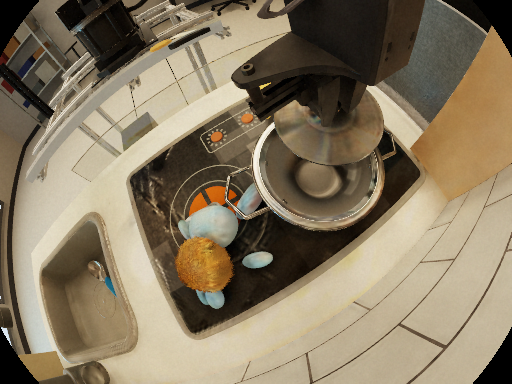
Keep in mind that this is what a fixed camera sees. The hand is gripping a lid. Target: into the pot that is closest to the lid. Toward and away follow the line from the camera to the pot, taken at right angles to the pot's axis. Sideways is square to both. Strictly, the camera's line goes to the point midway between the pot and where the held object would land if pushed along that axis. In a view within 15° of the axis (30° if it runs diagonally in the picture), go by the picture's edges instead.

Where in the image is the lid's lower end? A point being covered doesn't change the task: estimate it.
(329, 113)
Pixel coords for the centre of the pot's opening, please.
(321, 159)
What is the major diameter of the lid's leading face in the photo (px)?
111
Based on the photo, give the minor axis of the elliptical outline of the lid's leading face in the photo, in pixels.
90
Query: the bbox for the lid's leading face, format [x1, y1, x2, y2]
[273, 75, 383, 166]
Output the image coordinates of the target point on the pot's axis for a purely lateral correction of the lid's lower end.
(325, 146)
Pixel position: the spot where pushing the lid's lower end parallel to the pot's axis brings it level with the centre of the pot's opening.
(325, 128)
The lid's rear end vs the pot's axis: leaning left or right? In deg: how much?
5 deg left
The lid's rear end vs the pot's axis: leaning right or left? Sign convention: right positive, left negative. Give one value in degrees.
-5
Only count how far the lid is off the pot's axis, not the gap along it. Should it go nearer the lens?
Yes
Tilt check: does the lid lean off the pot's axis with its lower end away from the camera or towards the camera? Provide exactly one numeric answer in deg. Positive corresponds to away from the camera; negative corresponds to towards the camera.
8
